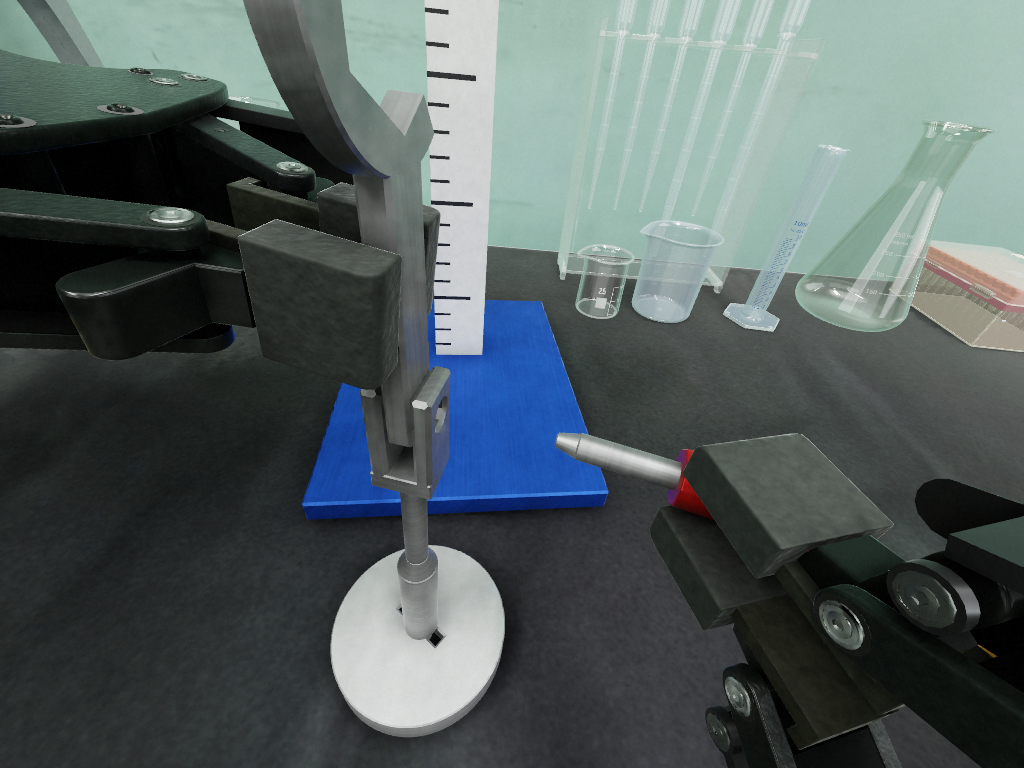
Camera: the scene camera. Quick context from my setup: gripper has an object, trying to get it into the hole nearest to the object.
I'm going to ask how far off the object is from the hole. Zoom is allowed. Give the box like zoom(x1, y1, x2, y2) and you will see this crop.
zoom(340, 180, 760, 600)
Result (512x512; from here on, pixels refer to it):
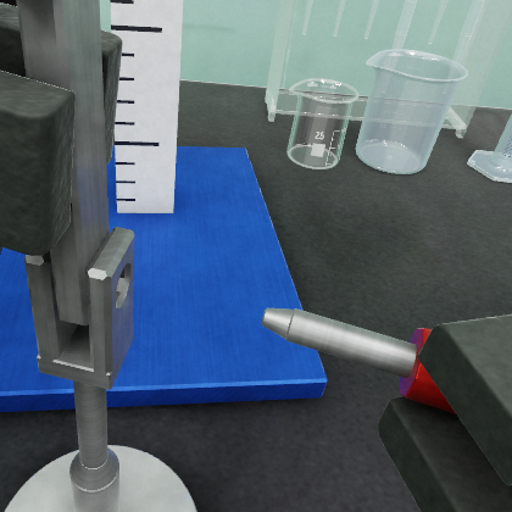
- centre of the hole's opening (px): (122, 285)
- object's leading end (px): (263, 316)
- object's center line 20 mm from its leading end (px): (398, 357)
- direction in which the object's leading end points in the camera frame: [-0.94, -0.27, 0.19]
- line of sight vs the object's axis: 87 degrees
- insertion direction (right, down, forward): [-0.97, -0.22, 0.10]

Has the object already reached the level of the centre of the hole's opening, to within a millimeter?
no
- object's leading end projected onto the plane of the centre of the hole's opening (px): (123, 283)

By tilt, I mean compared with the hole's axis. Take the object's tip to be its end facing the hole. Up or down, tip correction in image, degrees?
Down 4°

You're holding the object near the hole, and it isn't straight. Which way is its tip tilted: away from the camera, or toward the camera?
away
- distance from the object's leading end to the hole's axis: 0 mm
